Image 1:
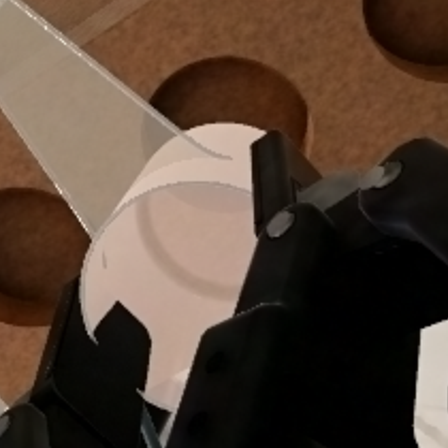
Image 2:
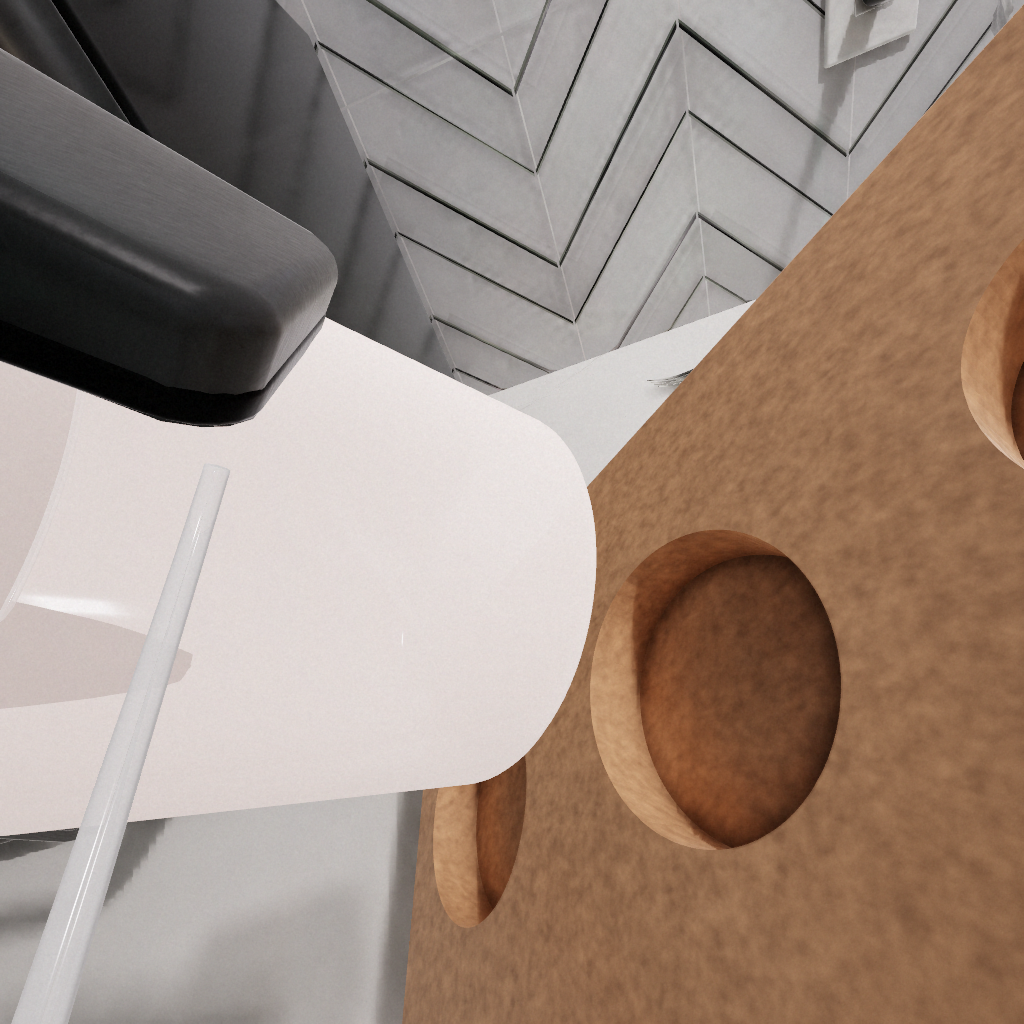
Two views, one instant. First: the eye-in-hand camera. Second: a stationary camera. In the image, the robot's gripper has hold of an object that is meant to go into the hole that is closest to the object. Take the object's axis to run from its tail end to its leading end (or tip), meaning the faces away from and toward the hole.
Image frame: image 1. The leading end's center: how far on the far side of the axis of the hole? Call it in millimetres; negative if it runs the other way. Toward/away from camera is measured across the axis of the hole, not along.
2.2
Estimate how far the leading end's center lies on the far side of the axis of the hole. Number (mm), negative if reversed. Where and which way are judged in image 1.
2.2
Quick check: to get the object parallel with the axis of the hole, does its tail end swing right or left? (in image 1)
right
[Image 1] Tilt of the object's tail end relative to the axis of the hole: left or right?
left
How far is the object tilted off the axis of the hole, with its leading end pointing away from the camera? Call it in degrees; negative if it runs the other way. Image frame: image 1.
8
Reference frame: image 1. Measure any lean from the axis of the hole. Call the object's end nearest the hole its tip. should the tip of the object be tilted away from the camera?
no
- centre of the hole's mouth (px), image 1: (226, 136)
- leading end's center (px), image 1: (228, 209)
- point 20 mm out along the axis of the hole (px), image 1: (227, 170)
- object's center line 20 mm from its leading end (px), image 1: (219, 243)
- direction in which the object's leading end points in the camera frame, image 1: [0.18, -0.19, 0.97]
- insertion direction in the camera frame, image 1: [0.06, -0.33, 0.94]
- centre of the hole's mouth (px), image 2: (683, 668)
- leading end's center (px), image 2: (487, 587)
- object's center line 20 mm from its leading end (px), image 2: (330, 557)
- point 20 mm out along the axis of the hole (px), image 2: (581, 635)
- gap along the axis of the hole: 36.0 mm
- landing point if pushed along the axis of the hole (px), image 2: (686, 654)
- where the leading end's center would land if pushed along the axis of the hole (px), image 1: (225, 144)
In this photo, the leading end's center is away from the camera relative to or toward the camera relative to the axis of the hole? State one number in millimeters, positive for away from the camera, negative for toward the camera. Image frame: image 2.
0.1
